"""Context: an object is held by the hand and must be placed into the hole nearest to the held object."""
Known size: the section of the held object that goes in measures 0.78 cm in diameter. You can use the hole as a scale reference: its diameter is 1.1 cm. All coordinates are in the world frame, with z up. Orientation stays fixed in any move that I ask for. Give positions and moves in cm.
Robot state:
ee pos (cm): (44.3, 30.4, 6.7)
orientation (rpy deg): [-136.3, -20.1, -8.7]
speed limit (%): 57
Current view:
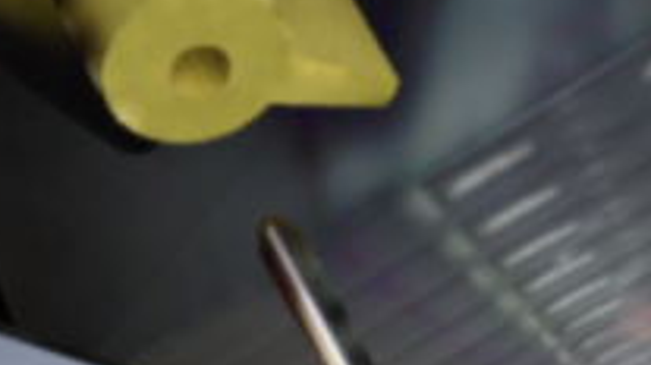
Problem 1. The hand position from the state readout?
(44.3, 30.4, 6.7)
